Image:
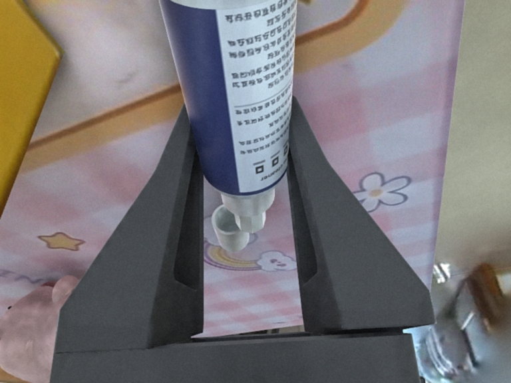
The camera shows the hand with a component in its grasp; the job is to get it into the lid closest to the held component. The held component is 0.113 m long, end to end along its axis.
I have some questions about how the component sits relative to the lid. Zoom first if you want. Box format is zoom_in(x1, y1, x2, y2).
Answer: zoom_in(160, 130, 320, 290)
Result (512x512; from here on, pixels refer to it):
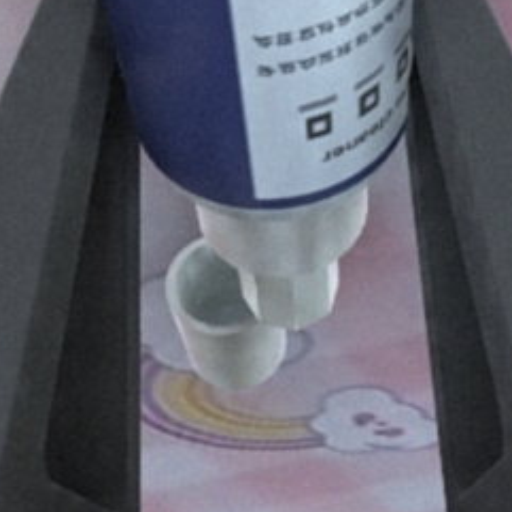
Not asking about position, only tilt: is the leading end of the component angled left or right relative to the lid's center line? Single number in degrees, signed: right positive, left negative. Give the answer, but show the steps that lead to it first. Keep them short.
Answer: Leading end at [290, 288]
50 mm back along its center line: [267, 53]
If it were straight, that would be at [265, 63]
The difference has a component of 3.7 px right
At about 9.16 px/mm, that's 3.7 / 9.16 = 0.4 mm
Its tail end leans asin(0.4 / 50) = 0° that way
Answer: 0
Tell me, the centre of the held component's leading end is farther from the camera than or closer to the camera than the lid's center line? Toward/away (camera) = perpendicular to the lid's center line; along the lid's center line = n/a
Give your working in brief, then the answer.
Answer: Leading end at [290, 288], lid at [224, 282]
Gap along the axis ≈ 10.7 mm
Pushed straight in, it lands at [294, 323]
Its miss has a component of 52.3 px closer to the camera
Scale that way ≈ 5.71 px/mm
Offset = 52.3 / 5.71 = 9.2 mm
Answer: closer
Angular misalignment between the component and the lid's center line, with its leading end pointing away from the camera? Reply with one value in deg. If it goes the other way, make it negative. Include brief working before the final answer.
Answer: If it were straight, the component would be seen about 29° from end-on
It's seen about 31° from end-on
Its tail end leans 31 - 29 = 2° farther from the camera, so its leading end points closer to the camera
Answer: -2
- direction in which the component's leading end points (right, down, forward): [0.04, 0.58, 0.82]
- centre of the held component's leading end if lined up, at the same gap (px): [216, 246]
